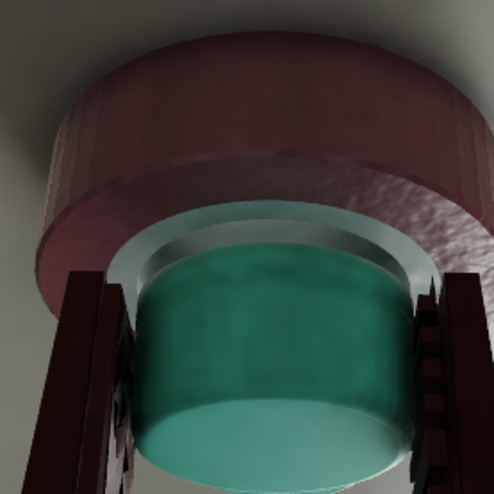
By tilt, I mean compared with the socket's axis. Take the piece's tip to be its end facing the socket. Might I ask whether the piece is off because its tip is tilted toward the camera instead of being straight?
Yes
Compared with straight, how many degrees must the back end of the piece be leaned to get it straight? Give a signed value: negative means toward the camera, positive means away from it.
-2°
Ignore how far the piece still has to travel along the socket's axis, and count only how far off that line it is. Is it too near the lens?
Yes
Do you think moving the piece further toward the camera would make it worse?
Yes
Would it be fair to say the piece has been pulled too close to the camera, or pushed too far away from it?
pulled
